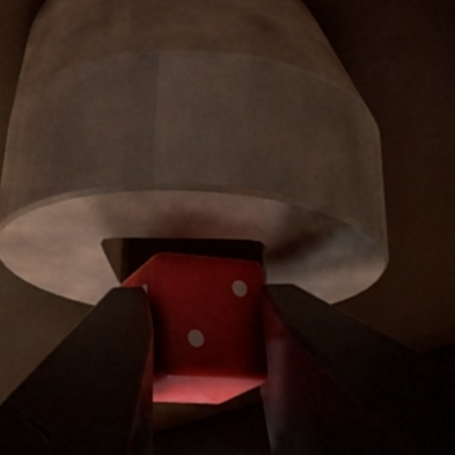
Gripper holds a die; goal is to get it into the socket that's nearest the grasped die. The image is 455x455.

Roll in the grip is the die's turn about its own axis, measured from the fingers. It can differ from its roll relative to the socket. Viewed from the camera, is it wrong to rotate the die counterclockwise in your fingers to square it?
No

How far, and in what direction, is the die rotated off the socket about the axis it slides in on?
29 degrees clockwise

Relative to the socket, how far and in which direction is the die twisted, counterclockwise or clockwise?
It's twisted 29° clockwise.

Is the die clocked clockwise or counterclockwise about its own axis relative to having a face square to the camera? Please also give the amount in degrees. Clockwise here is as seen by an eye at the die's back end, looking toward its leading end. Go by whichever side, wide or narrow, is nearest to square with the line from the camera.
26° clockwise

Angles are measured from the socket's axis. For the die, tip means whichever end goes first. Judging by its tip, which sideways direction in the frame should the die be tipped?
Right

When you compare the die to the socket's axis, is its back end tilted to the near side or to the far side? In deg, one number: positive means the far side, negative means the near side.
-1

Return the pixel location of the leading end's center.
(187, 271)

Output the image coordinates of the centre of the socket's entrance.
(187, 265)

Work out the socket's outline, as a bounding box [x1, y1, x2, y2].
[96, 237, 267, 291]

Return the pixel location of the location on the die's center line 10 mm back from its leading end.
(193, 355)

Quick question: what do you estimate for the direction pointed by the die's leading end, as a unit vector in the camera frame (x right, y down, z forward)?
[-0.04, -0.87, 0.48]

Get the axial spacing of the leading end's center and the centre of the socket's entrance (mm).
0.9

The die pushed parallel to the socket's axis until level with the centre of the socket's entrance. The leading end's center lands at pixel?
(187, 264)
